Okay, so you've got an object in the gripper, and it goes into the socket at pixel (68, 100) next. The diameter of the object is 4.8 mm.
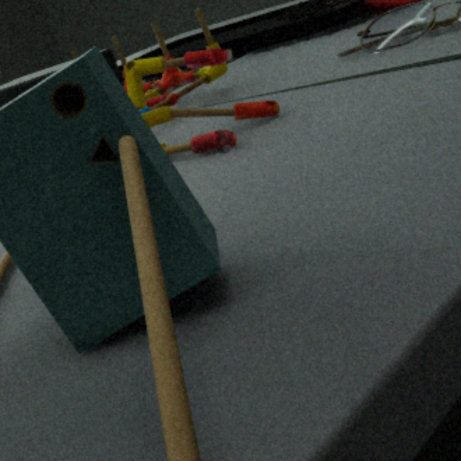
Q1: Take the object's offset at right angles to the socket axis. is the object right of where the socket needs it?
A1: yes
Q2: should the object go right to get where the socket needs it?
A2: no
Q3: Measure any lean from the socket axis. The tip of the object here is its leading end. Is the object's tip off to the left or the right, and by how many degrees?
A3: The left, 8°
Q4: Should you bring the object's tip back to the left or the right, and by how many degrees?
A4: The right, 8°
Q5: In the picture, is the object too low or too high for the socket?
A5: It's too low in the picture.
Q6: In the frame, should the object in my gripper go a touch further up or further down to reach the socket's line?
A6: up
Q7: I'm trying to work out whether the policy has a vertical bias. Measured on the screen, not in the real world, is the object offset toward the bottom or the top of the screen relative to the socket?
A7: Bottom
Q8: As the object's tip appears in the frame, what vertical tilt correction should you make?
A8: Tip tilted down
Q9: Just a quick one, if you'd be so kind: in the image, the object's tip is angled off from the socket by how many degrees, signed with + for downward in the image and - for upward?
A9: -14°
